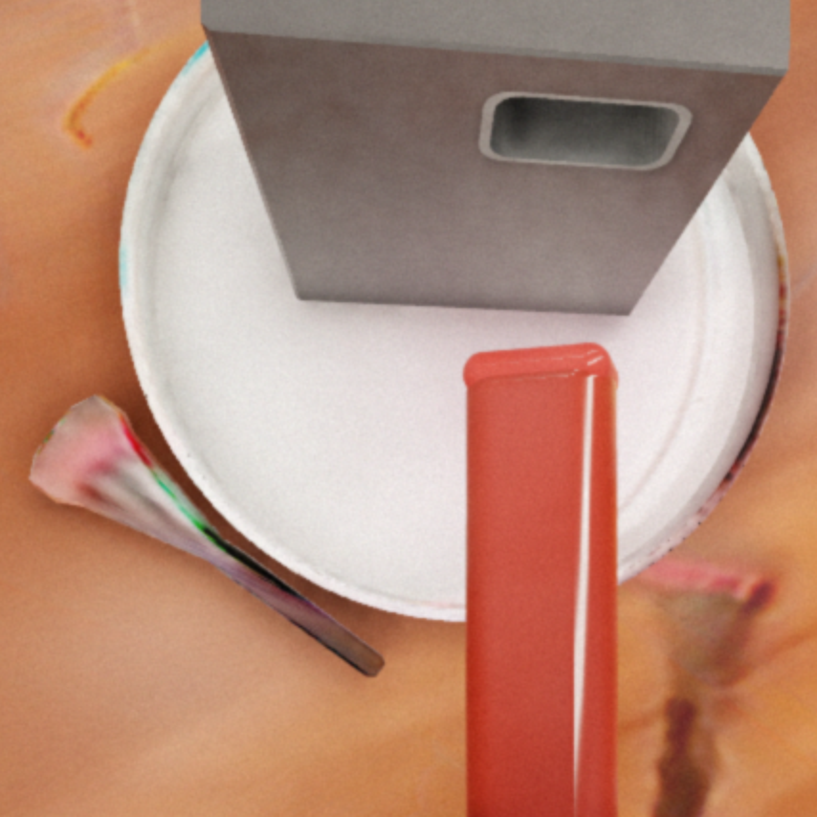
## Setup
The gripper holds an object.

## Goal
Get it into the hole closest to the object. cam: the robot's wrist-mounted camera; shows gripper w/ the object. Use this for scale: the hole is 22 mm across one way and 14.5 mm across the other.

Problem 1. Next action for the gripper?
Swing the object's tail end 4 deg away from the camera, pivoting on its leading end. Turn it 21 deg clockwise, as seen from its tail end. Move the object 4.7 mm right and 5.8 mm away from the camera. Then slide it straight in.
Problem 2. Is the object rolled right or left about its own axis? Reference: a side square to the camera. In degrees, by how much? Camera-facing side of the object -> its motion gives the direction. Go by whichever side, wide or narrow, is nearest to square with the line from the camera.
left, 14 deg
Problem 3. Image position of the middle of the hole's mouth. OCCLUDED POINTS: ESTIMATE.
(582, 133)
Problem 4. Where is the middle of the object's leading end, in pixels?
(541, 356)
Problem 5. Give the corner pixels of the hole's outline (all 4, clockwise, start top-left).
(496, 94), (686, 108), (656, 167), (487, 156)
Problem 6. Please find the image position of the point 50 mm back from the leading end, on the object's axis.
(542, 783)
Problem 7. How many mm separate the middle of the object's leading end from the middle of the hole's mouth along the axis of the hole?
28.4 mm
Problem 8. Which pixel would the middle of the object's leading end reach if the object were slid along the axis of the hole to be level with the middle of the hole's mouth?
(542, 108)
